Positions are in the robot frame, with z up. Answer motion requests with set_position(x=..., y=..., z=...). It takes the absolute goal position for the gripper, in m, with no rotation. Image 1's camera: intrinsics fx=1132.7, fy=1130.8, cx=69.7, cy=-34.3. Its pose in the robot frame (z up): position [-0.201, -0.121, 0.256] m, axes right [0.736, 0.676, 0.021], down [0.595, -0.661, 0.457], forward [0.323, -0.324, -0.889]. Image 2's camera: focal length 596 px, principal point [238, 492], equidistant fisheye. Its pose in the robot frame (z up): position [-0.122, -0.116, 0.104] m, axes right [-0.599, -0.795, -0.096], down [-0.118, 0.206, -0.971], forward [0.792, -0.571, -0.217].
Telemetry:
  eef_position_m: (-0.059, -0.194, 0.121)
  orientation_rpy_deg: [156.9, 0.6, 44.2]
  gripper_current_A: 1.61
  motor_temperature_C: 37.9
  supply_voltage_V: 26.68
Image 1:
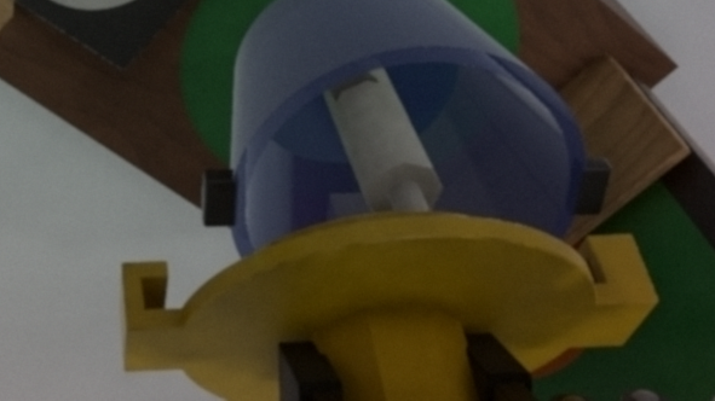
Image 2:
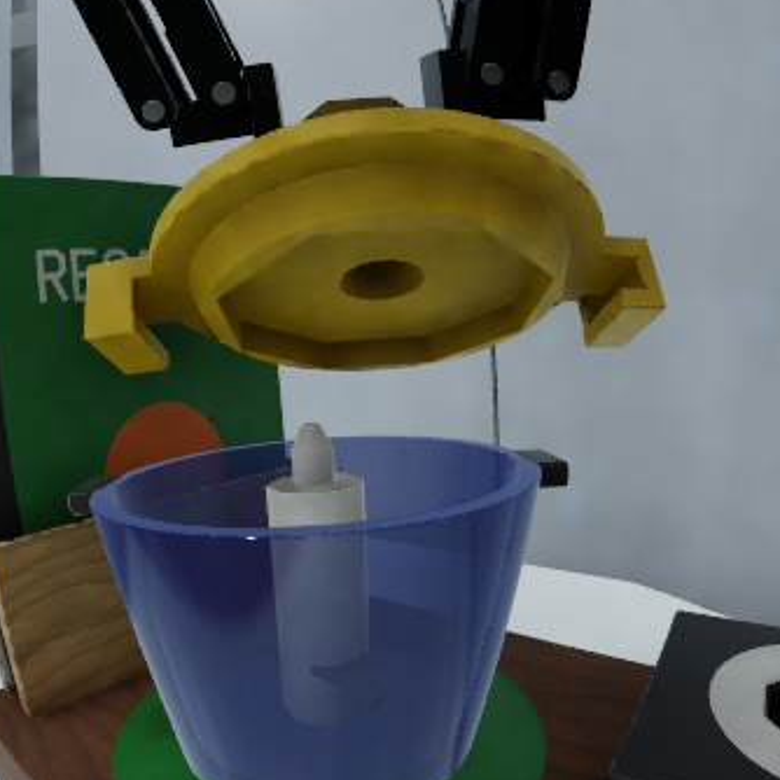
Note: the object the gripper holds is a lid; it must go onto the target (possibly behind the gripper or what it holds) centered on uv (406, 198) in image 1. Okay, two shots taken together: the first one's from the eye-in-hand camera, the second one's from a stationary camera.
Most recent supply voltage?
26.68 V
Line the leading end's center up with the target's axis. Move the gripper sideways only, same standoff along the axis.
set_position(x=-0.050, y=-0.186, z=0.121)
